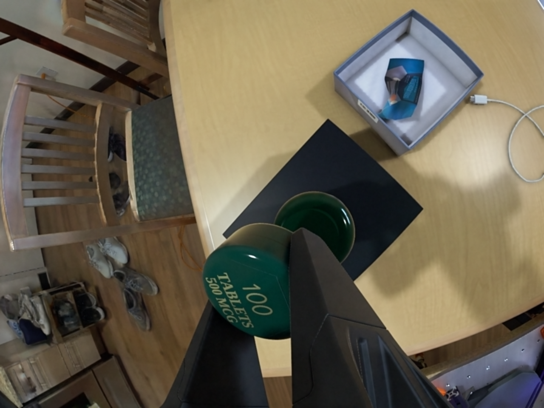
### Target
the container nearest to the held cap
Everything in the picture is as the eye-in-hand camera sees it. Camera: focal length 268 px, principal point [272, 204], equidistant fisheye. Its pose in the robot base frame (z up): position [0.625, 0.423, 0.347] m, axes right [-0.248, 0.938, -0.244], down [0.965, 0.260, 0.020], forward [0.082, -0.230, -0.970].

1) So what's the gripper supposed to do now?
Swing the held cap's rear end 9° to the right and 21° toward the top of the picture, pivoting on its leading end. Shift the held cap 8 mm to the right and 5 mm toward the top of the picture. Then slide it straight on.

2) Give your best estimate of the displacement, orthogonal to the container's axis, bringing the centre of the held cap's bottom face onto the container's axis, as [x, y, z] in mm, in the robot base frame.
[-7.3, 6.8, 0.0]

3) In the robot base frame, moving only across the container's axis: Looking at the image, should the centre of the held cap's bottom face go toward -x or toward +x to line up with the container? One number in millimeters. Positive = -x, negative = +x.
7

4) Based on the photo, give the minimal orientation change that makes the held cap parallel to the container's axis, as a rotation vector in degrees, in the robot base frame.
[-4, -23, 0]

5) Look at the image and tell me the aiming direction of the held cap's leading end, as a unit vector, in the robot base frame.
[-0.39, 0.07, -0.92]
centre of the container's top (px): [308, 239]
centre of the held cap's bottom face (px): [272, 270]
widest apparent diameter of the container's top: 60 px
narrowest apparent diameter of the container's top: 59 px
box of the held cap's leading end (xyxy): [226, 222, 325, 309]
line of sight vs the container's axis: 11°
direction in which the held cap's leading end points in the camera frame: [0.38, -0.38, 0.84]
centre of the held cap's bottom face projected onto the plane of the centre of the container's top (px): [292, 249]
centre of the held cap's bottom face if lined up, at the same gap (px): [295, 257]
